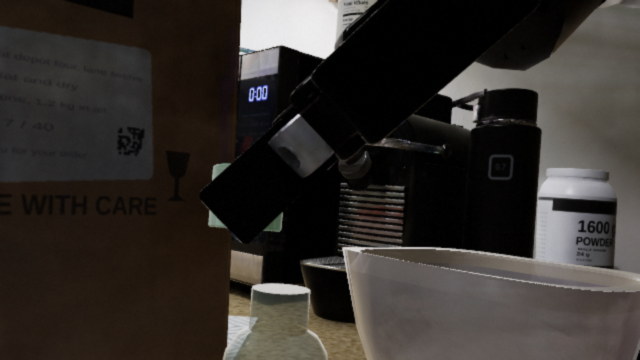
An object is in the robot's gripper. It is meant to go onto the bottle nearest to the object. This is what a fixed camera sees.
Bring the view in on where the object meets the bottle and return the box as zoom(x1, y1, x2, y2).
zoom(110, 150, 320, 360)
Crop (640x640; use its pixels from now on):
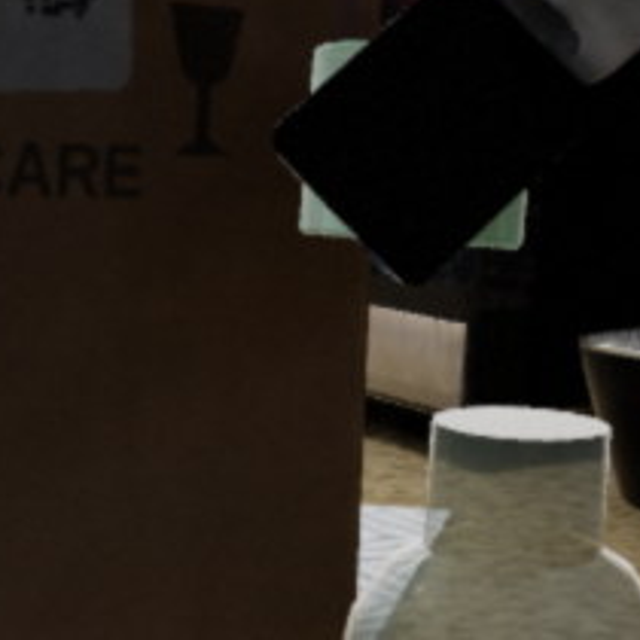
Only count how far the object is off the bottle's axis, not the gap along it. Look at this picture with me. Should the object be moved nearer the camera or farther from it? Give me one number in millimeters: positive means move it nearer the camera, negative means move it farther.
+6.8 mm
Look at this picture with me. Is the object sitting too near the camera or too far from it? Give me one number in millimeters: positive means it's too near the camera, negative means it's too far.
-6.8 mm
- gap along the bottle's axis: 18.1 mm
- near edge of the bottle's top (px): (524, 439)
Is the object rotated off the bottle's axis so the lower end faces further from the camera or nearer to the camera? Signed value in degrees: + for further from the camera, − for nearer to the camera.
-4.5
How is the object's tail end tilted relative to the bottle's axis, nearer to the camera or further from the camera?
further
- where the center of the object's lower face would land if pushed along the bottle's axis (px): (399, 405)
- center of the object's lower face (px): (411, 241)
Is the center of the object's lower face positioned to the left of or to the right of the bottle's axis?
left
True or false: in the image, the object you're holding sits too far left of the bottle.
True
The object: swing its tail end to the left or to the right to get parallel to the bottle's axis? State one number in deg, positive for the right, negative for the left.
-0.7
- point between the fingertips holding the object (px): (344, 208)
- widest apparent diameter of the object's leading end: 223 px
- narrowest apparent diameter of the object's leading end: 4 px
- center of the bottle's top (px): (521, 422)
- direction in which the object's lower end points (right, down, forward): [-0.07, 0.99, -0.11]
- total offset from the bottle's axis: 14.9 mm
